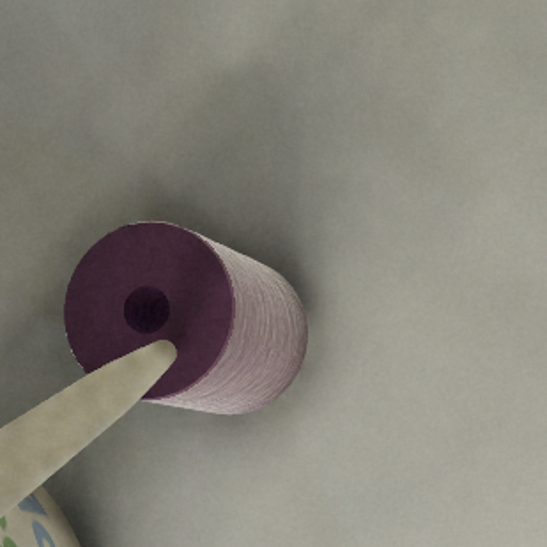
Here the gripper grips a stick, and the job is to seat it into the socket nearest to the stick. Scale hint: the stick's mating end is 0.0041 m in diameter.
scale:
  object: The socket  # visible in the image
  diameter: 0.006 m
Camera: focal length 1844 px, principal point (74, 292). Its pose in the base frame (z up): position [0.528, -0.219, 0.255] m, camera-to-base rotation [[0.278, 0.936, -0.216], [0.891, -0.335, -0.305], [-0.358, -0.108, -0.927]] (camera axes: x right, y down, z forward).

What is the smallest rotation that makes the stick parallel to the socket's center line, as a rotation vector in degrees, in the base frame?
[8, -13, 0]
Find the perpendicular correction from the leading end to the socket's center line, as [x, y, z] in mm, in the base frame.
[-6.4, -1.4, 0.0]
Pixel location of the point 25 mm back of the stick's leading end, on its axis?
(135, 373)
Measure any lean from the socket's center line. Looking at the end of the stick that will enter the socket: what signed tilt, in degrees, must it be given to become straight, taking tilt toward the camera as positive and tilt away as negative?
13.4°
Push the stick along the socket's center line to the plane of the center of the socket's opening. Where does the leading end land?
(171, 354)
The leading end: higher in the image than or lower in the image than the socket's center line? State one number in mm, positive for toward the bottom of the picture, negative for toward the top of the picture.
4.5
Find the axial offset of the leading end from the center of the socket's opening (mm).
3.2
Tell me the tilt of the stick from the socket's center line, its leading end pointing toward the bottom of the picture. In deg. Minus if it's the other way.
-6.2
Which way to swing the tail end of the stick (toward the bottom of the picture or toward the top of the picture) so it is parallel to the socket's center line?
up
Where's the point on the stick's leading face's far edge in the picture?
(150, 349)
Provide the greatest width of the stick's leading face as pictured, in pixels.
28
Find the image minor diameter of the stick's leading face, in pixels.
27
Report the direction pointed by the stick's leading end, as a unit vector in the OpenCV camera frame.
[0.17, -0.06, 0.98]
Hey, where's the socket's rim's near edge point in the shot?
(168, 316)
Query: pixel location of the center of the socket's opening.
(146, 309)
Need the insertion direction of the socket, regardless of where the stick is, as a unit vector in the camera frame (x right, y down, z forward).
[0.36, 0.11, 0.93]
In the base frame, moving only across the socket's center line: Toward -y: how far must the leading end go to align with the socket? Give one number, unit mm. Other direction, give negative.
1.4
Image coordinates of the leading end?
(163, 352)
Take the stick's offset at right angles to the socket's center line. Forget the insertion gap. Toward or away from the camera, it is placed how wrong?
Too much toward the camera
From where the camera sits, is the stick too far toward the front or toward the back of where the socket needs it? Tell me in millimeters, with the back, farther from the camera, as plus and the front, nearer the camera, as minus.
-4.8 mm
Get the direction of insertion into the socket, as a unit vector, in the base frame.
[0.00, 0.00, -1.00]
